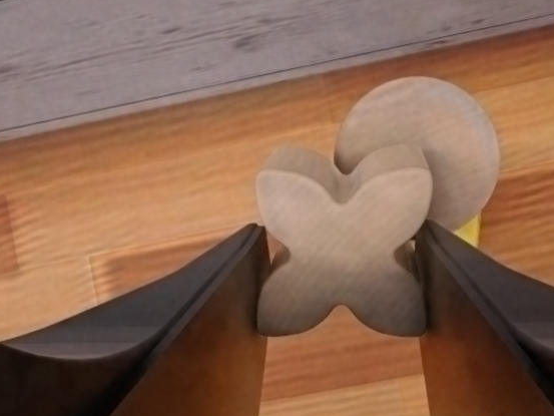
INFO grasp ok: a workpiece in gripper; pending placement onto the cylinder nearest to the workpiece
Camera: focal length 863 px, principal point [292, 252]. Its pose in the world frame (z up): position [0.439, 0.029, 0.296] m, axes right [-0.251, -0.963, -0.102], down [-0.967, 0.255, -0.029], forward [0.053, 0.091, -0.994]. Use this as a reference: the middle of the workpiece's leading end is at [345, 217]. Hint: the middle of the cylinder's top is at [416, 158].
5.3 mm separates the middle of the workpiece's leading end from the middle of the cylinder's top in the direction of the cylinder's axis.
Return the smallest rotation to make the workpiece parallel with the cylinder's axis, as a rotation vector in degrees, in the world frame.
[3, 16, 0]
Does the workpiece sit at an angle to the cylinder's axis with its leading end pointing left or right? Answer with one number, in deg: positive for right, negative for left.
-1
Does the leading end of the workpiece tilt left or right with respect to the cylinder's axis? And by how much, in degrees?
1° left
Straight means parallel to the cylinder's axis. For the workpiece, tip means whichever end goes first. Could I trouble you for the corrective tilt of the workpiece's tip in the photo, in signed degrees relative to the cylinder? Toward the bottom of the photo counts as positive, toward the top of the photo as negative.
+16°
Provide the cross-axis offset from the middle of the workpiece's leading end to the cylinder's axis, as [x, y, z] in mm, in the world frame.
[7.1, -14.0, 0.0]
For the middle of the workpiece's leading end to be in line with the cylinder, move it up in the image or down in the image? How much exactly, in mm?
10 mm up
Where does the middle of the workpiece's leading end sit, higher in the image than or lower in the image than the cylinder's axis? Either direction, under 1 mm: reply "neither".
lower
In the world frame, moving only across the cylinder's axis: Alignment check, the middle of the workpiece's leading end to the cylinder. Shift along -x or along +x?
+x
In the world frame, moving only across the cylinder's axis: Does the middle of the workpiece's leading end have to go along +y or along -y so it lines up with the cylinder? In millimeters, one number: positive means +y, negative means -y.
-14
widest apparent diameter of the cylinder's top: 168 px
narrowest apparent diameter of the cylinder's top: 164 px
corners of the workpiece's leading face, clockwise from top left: [269, 145], [422, 143], [420, 287], [273, 287]
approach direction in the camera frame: [0.10, 0.03, 0.99]
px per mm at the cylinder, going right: 5.9
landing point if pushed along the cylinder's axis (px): [347, 219]
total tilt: 16°
